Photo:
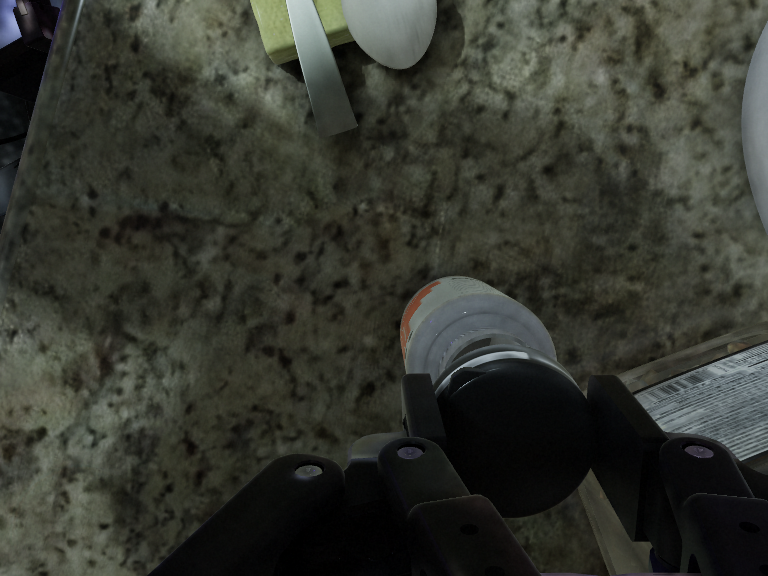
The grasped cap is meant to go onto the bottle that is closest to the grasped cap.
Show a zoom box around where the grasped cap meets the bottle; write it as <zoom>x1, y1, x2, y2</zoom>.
<zoom>310, 250, 610, 550</zoom>
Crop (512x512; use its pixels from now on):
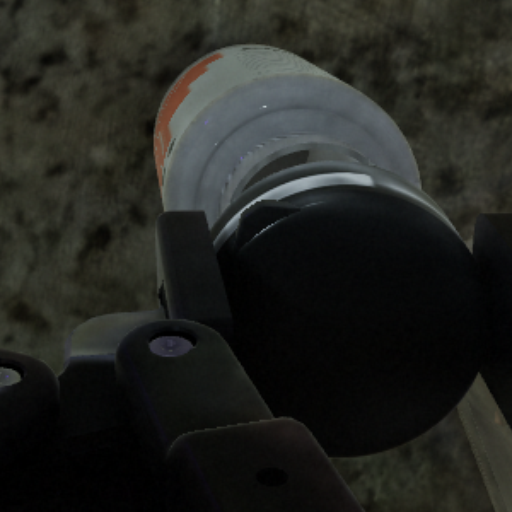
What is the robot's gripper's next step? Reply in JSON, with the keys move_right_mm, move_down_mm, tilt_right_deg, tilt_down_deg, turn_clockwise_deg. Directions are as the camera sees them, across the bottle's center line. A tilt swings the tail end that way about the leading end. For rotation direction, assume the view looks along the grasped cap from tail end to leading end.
{"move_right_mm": 3.0, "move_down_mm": -0.7, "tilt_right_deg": 1, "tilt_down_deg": -9, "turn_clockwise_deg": 0}
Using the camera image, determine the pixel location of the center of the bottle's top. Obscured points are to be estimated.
(314, 232)
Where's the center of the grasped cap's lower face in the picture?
(329, 287)
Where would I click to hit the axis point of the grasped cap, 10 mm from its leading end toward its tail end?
(340, 319)
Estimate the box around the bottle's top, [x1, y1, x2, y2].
[223, 142, 404, 320]
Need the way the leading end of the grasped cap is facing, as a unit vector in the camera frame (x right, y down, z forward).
[0.01, -0.25, 0.97]
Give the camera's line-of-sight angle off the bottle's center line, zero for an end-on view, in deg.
16.7°
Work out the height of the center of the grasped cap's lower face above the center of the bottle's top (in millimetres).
31 mm
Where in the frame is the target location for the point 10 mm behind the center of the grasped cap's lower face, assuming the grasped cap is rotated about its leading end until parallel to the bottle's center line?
(342, 308)
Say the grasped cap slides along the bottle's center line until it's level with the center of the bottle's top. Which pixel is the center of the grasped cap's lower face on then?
(296, 236)
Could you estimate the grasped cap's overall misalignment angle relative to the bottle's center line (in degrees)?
9.1°
